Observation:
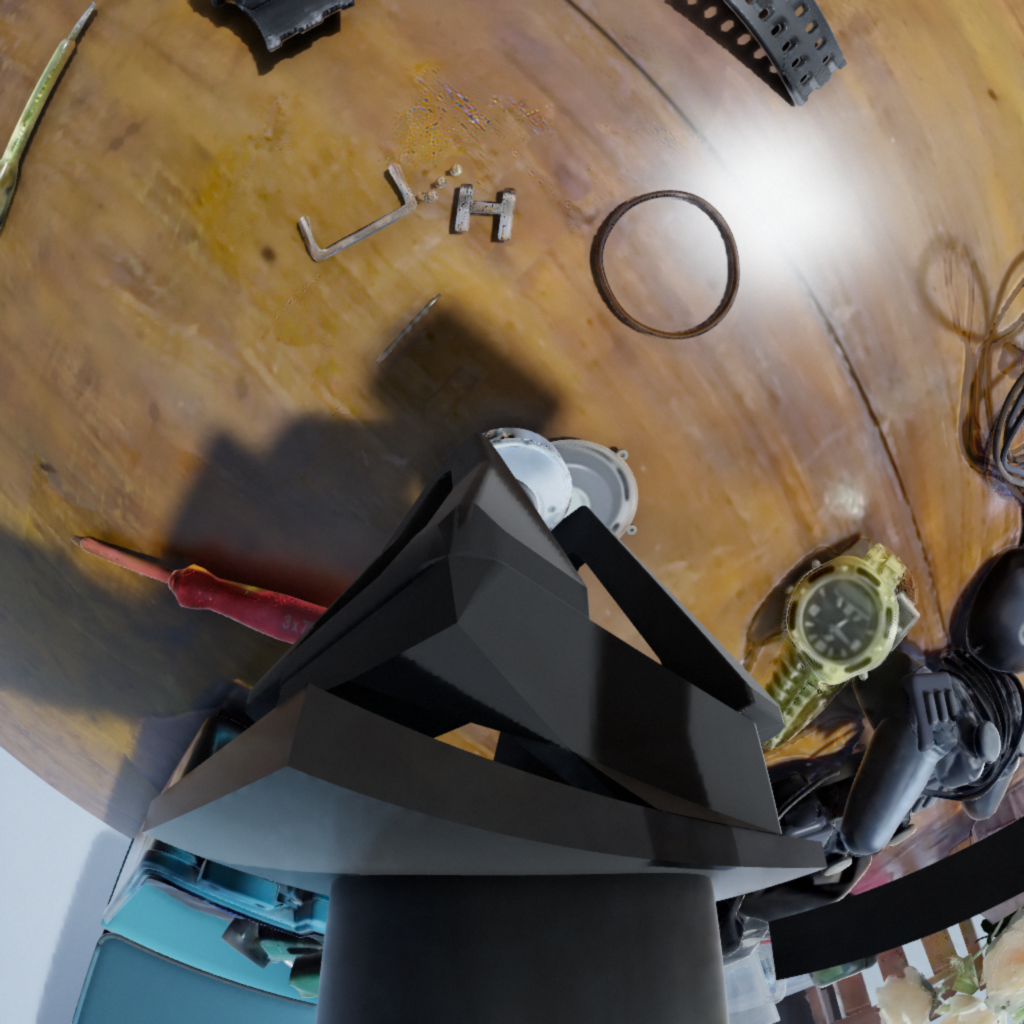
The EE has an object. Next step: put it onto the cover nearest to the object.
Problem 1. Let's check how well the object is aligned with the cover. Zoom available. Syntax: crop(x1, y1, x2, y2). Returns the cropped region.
crop(320, 300, 730, 710)
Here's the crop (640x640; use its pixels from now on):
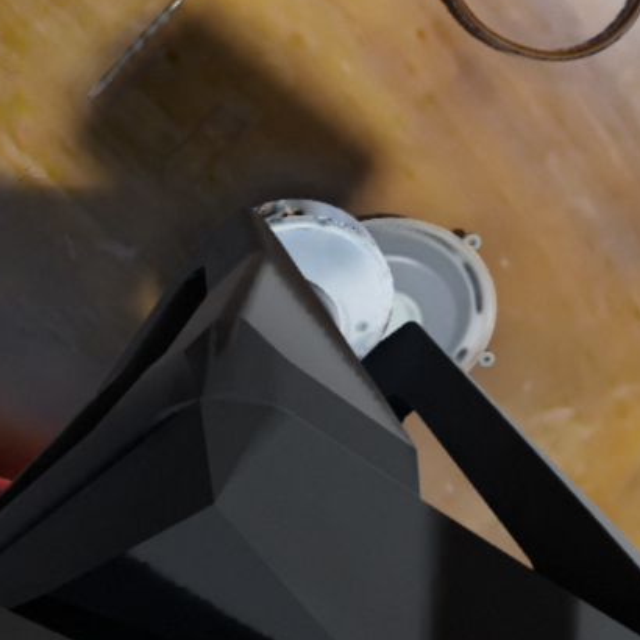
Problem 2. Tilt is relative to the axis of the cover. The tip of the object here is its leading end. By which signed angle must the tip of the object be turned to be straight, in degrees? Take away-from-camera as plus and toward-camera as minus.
+3°
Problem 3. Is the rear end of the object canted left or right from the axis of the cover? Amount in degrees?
7° right
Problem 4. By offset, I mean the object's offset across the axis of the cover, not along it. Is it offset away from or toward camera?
Toward
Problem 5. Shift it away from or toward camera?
Away
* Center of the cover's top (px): (384, 326)
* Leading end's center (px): (290, 289)
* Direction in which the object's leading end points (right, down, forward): [-0.16, -0.51, 0.84]
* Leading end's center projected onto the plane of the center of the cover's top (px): (290, 280)
